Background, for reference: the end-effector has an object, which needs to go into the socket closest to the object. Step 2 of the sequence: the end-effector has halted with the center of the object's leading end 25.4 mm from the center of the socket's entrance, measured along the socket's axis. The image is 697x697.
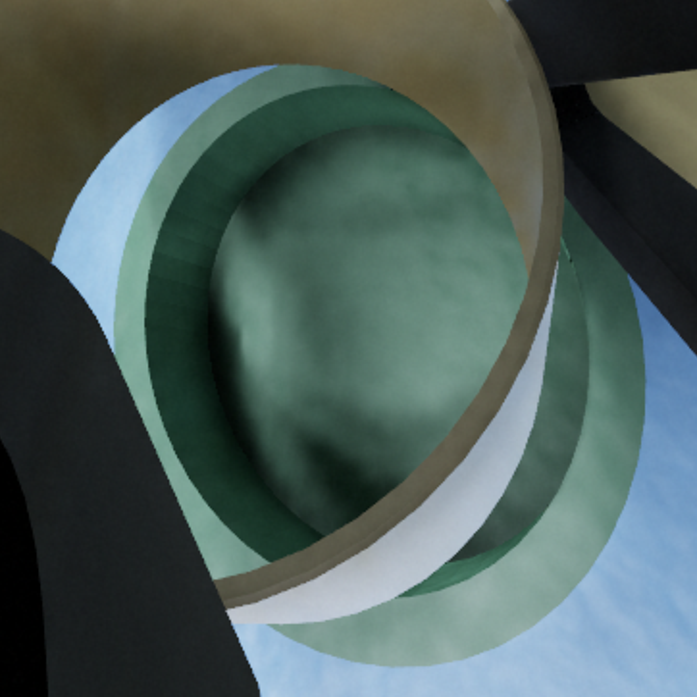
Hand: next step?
Tilt the object's tail end 13° down in the image and 4° away from the camera, pivoting on its leading end. Shift the object 4.0 mm towards the camera. Then push it straight in.

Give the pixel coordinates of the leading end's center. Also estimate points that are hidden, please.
[264, 272]

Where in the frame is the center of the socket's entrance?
[336, 298]

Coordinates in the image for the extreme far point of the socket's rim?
[157, 234]

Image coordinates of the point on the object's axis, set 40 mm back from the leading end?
[185, 157]

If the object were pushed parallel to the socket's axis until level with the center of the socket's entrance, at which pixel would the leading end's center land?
[316, 291]

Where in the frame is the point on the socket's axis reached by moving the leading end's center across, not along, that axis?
[287, 281]

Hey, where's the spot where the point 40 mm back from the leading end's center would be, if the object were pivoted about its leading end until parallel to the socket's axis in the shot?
[134, 225]
